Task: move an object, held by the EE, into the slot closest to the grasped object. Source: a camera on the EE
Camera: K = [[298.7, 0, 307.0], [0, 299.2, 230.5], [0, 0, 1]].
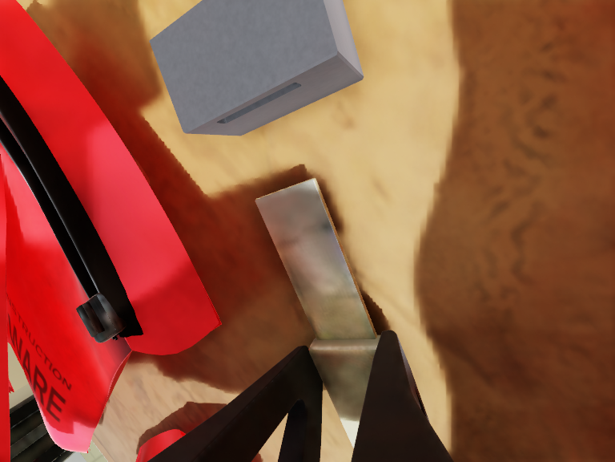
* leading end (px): [283, 189]
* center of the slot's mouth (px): [257, 104]
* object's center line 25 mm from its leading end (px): [317, 271]
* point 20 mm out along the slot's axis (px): [284, 188]
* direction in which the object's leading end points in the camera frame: [-0.37, -0.90, -0.23]
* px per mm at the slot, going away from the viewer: 1.3
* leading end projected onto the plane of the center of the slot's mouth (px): [257, 113]

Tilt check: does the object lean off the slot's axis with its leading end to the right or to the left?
left

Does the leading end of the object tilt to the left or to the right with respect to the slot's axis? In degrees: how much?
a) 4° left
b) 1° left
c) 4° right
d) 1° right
a

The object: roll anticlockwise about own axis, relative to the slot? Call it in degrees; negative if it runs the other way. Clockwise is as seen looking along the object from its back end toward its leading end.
6

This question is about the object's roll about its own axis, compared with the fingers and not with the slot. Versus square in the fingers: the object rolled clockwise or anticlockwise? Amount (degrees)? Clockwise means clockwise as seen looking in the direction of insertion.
12° anticlockwise

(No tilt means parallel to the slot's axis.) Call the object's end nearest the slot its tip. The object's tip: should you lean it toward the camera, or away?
away

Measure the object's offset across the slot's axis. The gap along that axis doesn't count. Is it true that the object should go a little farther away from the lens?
No

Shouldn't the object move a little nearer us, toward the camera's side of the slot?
Yes
